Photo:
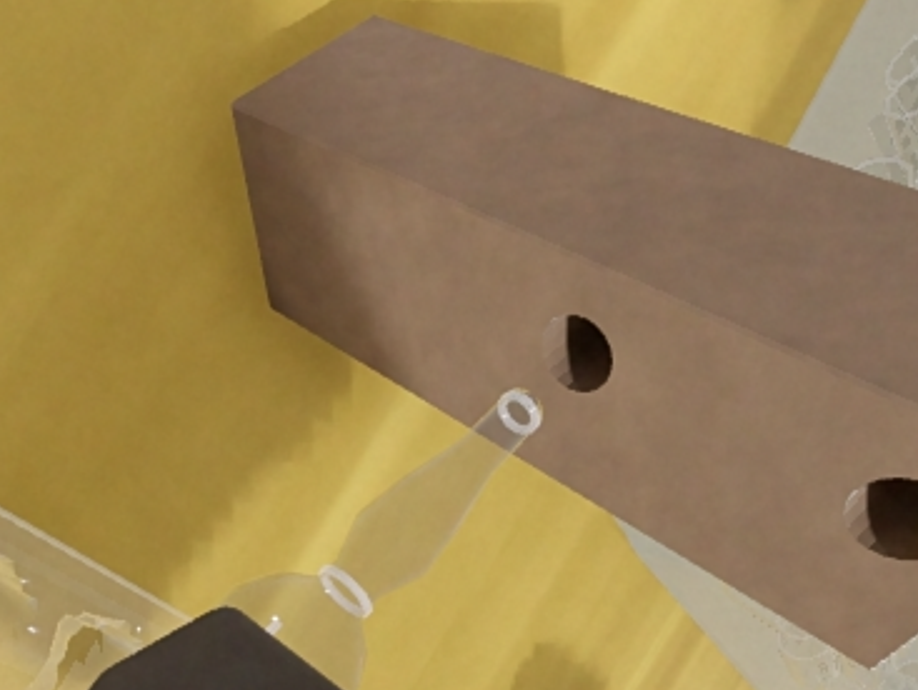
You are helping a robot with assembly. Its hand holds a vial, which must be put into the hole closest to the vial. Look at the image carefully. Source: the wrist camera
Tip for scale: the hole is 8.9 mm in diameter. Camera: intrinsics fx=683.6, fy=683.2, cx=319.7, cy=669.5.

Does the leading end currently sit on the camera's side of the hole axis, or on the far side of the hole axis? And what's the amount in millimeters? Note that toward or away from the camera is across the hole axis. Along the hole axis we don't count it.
far side, 4 mm

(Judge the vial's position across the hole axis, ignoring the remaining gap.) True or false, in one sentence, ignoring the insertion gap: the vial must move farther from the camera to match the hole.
False, it must not move farther from the camera.

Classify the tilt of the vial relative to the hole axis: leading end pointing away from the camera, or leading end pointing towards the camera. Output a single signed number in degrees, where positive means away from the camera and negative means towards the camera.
-1

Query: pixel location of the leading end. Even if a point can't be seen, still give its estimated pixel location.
(534, 396)

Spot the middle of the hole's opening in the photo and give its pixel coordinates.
(576, 354)

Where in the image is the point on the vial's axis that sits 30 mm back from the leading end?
(358, 578)

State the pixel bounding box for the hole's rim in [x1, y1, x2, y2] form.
[541, 314, 612, 392]

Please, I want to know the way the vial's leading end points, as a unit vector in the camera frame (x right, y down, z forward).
[0.67, -0.71, 0.22]

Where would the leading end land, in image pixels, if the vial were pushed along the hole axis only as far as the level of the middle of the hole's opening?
(557, 376)
